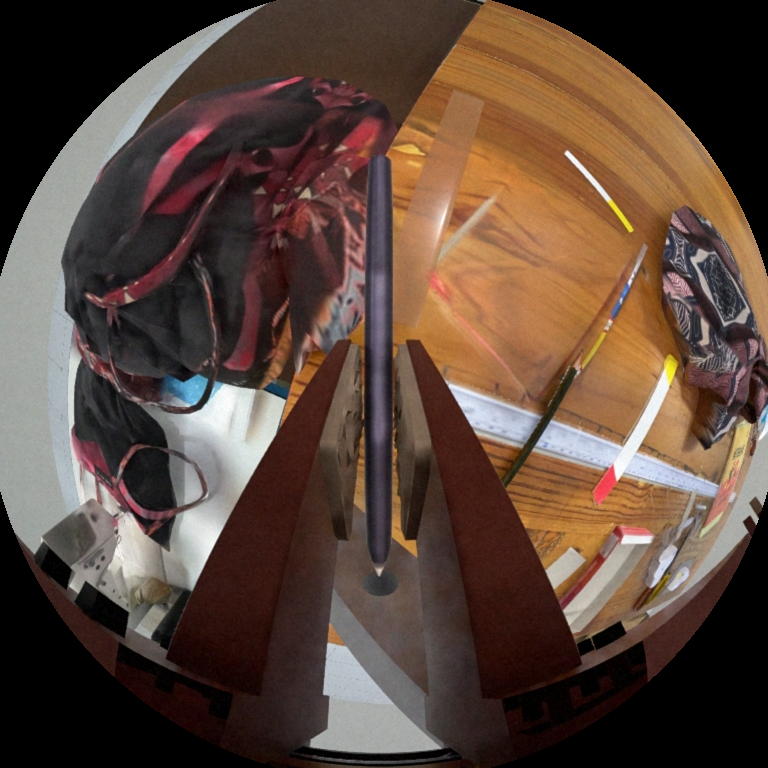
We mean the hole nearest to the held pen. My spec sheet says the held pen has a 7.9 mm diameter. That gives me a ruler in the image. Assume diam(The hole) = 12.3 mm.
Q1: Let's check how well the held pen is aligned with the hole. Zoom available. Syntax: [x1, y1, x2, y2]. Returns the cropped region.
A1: [330, 520, 460, 650]
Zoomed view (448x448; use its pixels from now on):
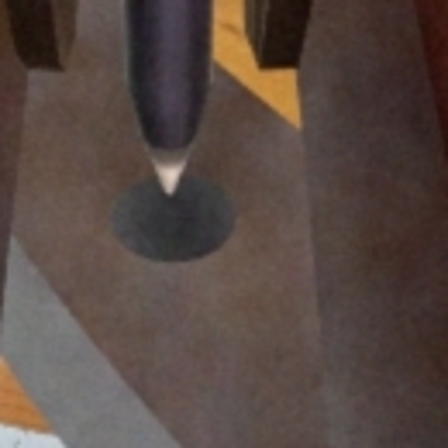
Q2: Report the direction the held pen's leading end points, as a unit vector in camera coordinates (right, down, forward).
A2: [0.00, 0.99, 0.13]
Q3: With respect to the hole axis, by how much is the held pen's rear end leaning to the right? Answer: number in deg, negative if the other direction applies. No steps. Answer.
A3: +0.8
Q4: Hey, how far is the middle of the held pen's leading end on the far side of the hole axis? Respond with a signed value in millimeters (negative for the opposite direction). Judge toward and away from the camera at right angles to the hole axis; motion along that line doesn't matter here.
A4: +3
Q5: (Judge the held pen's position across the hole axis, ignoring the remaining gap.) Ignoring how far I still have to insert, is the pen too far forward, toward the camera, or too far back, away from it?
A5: It's too far back.
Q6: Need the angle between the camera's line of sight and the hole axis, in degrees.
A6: 40.1 deg
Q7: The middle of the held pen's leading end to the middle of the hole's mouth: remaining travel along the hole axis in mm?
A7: 1 mm
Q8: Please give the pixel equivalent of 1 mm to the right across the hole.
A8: 10.2
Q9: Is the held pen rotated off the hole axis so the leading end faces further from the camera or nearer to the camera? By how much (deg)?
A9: nearer, 0.6 deg
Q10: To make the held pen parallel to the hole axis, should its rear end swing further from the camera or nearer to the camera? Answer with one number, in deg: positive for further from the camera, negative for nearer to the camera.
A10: -0.6
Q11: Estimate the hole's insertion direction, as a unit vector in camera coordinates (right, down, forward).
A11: [0.01, 0.99, 0.15]
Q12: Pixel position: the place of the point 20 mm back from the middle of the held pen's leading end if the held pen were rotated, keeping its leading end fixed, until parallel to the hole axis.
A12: [165, 47]
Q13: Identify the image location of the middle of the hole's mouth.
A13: [173, 216]
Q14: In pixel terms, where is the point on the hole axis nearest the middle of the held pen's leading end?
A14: [173, 210]
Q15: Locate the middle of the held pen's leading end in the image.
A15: [169, 191]
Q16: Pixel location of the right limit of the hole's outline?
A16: [237, 214]
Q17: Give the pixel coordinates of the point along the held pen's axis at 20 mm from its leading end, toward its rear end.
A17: [168, 46]
